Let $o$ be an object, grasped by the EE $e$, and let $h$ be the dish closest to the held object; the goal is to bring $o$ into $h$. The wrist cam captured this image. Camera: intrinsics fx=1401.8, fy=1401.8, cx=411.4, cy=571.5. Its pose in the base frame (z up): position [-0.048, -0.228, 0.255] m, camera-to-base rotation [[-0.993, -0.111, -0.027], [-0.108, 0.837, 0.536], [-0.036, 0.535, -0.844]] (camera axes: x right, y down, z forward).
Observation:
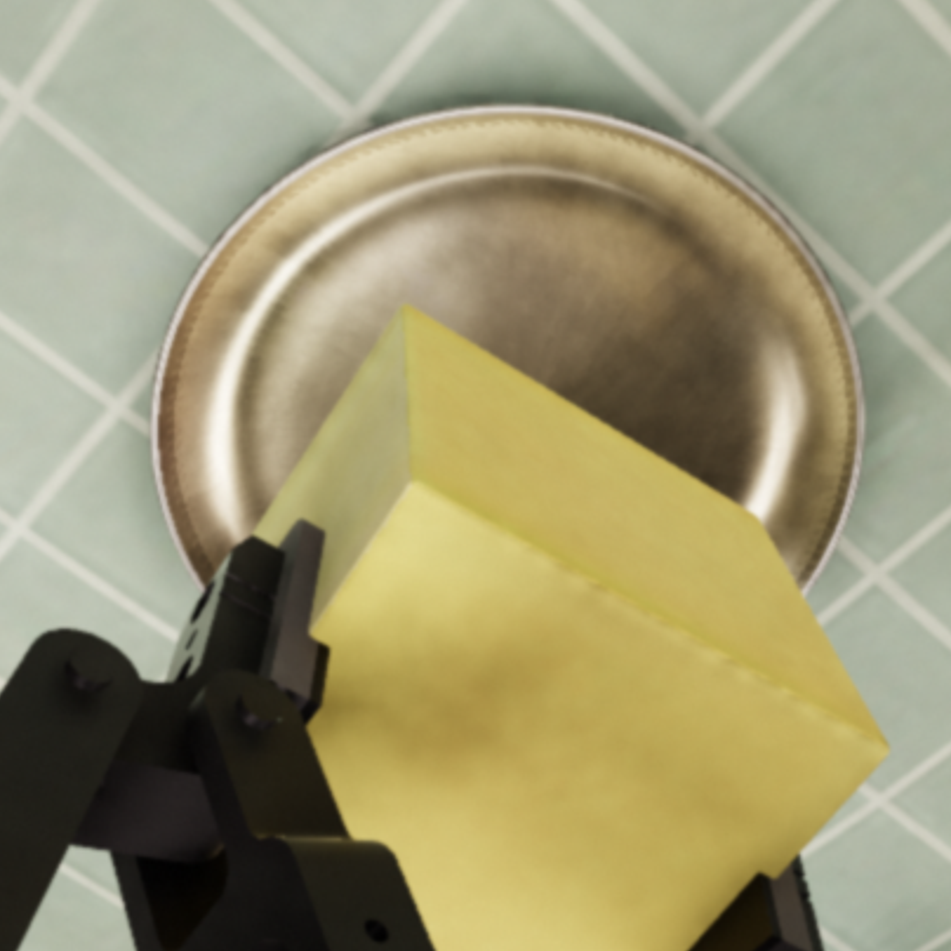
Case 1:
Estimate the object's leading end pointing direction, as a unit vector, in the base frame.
[0.05, 0.10, -0.99]
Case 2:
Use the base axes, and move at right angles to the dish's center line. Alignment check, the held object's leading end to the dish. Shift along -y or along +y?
-y
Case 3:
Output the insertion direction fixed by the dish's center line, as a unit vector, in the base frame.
[0.00, 0.00, -1.00]
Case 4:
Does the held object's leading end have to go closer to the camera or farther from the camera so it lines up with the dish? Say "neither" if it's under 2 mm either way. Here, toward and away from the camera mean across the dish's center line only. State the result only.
neither
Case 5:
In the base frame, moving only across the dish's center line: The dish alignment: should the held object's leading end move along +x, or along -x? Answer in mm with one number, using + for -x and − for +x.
6.4
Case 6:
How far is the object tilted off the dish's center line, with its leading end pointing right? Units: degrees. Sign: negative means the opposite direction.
-3.8
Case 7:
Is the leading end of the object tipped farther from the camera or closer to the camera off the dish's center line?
Farther
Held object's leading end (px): (467,577)
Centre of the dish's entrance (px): (501,464)
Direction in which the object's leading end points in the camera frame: [-0.03, -0.46, 0.89]
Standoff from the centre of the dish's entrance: 40.2 mm
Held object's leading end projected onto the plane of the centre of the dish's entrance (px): (468,466)
